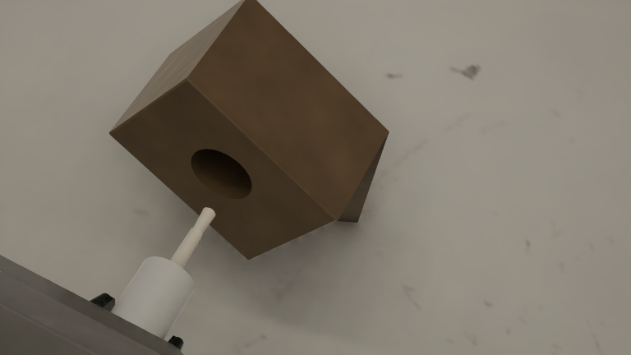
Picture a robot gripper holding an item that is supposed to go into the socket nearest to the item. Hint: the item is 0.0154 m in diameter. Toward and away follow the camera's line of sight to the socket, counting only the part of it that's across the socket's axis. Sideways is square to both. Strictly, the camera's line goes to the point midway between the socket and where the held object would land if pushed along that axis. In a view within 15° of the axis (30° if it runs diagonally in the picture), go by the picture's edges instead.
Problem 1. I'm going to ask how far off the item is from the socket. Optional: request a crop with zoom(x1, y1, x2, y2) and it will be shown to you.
zoom(40, 70, 310, 340)
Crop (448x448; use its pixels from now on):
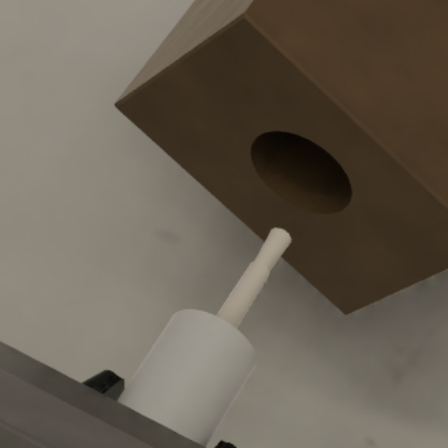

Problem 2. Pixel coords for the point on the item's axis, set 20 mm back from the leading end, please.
(227, 319)

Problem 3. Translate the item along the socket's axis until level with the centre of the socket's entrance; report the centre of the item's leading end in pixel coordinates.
(323, 172)

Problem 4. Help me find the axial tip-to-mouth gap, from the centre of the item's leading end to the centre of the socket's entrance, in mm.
14.3

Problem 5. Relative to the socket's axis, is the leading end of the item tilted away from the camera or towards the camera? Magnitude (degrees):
0 degrees

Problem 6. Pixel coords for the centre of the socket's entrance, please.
(300, 173)

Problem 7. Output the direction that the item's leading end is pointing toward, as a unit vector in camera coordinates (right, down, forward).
[0.40, -0.70, 0.59]

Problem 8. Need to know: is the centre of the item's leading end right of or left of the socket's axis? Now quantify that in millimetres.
3.1 mm right

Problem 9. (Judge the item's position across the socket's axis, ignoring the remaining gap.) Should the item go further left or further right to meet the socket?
left

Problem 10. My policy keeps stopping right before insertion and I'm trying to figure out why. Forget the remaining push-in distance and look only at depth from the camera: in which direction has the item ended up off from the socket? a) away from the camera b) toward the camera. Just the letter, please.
b

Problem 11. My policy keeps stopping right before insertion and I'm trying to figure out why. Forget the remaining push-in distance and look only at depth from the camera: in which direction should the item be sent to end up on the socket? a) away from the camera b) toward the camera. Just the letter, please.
a

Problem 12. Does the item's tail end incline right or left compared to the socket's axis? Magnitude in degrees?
1 degree right
